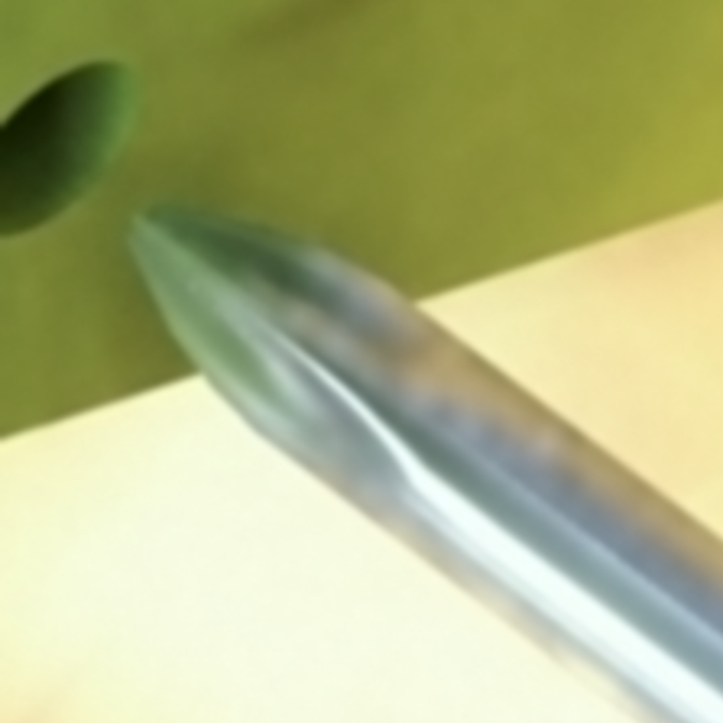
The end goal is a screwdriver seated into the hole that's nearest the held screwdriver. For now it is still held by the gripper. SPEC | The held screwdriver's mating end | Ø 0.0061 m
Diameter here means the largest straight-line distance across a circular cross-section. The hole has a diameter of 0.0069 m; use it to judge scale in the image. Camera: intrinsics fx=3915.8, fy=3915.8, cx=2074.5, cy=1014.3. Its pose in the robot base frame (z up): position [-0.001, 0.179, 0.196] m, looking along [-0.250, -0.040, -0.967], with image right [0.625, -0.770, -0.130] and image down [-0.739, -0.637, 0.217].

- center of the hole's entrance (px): x=54, y=149
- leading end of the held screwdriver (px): x=144, y=223
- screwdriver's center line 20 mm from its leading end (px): x=654, y=608
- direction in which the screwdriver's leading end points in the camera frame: [-0.80, -0.60, 0.01]
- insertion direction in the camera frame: [-0.77, -0.64, -0.04]
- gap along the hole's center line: 3.4 mm
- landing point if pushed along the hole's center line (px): x=58, y=153
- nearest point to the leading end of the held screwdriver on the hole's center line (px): x=140, y=220
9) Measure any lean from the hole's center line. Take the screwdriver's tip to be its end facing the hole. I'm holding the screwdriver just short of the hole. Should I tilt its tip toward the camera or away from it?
Toward the camera.
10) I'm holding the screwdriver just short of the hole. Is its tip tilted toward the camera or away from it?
Away from the camera.
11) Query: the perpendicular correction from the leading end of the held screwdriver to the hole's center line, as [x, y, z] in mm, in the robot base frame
[0.1, 0.0, 0.3]
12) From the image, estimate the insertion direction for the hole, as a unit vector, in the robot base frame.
[0.00, 1.00, 0.00]
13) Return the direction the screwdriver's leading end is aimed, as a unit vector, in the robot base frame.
[-0.06, 1.00, -0.04]
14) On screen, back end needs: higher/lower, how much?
Lower, 2°
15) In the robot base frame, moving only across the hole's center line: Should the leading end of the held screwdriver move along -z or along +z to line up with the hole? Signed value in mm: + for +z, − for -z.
0.3
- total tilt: 4°
